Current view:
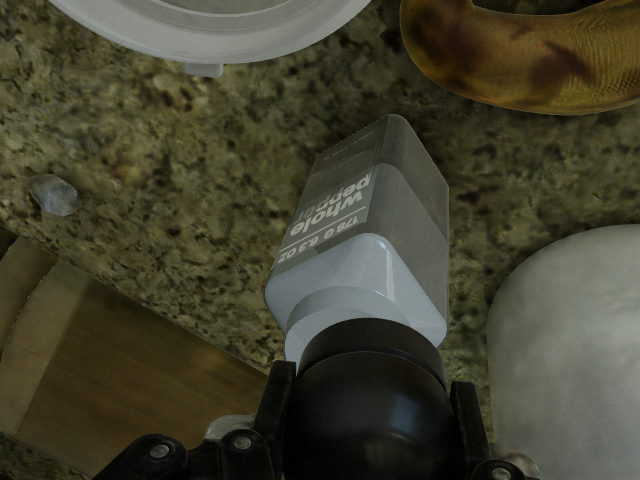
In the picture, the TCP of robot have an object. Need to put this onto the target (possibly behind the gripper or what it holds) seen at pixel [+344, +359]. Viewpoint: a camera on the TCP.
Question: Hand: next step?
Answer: Tilt the object's back end 3° to the left, pivoting on its leading end. Move the object 9.4 mm to the left. Then slide it straight on.

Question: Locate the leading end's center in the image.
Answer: [371, 374]

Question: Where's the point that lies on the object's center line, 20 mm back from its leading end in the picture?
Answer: [369, 421]

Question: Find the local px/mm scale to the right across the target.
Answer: 3.0

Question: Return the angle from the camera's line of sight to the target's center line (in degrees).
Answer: 43

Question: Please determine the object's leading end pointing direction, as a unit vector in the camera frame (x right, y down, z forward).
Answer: [0.10, -0.53, 0.84]

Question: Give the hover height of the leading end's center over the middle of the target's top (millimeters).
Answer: 4.4

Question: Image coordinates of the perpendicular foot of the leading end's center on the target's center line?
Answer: [342, 368]

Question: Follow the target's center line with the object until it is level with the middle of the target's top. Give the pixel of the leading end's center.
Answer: [372, 364]
